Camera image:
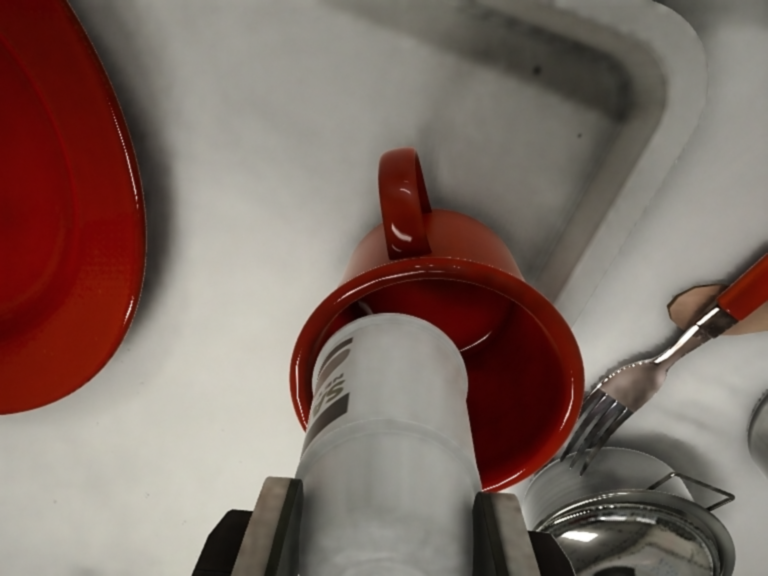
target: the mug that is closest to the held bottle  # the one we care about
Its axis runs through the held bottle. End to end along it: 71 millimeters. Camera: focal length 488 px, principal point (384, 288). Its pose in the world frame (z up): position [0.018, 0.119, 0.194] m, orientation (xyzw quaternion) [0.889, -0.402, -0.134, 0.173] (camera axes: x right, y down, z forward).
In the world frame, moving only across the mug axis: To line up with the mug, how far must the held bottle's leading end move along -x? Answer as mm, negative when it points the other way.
-2.3
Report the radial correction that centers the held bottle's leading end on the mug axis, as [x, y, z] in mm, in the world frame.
[2.3, -15.5, 0.0]
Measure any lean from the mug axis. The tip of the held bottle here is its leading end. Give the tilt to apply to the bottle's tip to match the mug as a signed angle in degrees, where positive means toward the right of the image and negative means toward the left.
+4.1°
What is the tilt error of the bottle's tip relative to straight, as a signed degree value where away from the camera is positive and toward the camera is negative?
+6.6°
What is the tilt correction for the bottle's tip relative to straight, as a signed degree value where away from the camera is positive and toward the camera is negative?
-6.6°
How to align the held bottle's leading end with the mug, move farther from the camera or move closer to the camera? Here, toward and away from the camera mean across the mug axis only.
Farther
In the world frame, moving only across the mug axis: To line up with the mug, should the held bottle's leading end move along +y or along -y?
-y
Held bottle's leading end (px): (389, 383)
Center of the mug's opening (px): (433, 398)
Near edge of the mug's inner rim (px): (446, 279)
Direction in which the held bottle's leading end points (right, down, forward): [0.02, -0.31, 0.95]
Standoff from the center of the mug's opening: 5.0 mm
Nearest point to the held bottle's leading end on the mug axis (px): (433, 408)
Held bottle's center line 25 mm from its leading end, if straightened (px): (381, 442)
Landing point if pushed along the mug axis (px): (391, 373)
